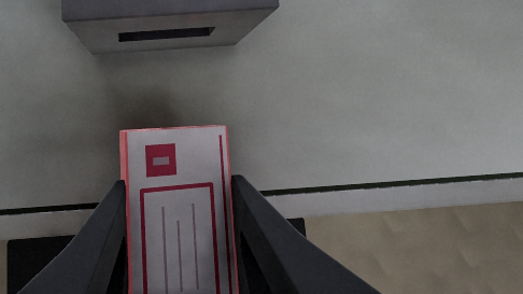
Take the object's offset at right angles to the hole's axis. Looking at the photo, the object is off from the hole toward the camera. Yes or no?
Yes

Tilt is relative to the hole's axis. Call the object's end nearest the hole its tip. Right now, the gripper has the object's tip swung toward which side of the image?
Right

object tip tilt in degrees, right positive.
1.7
